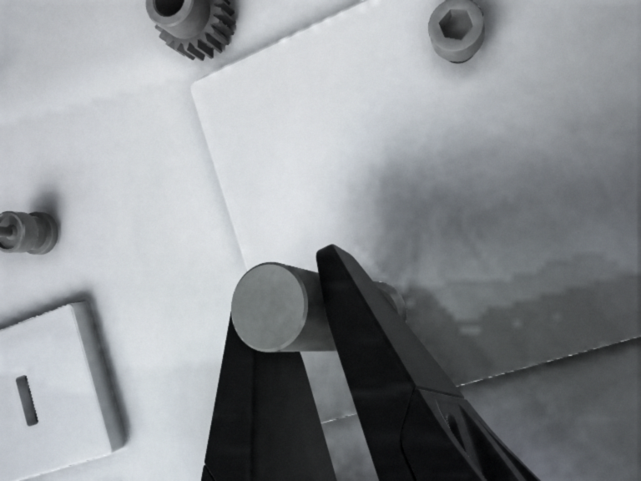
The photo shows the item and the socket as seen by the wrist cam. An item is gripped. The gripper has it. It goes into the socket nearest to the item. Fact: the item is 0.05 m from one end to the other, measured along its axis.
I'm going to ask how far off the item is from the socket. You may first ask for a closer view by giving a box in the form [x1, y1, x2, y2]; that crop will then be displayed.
[230, 230, 430, 430]
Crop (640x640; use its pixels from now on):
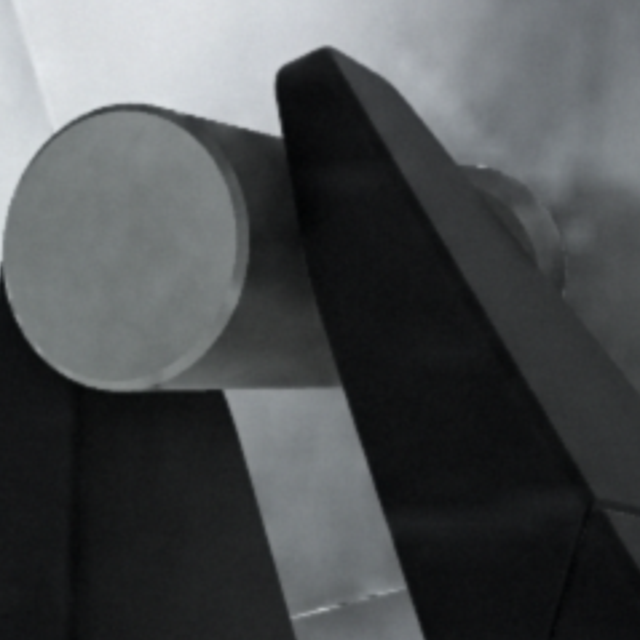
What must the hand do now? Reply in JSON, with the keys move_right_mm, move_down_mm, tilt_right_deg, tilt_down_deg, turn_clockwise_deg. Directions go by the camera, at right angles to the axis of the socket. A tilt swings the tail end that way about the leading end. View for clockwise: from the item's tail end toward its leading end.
{"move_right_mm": 0.1, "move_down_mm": -0.6, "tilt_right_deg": 10, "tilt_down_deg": 8, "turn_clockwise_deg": 0}
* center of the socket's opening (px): [464, 266]
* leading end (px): [444, 283]
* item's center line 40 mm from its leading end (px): [199, 254]
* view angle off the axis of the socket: 13 degrees
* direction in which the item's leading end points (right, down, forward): [0.44, 0.16, 0.88]
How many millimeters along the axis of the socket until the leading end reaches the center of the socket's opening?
Unclear when looking along the axis: roughly 2 to 19 mm. A side view would help.
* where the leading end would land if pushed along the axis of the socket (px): [462, 273]
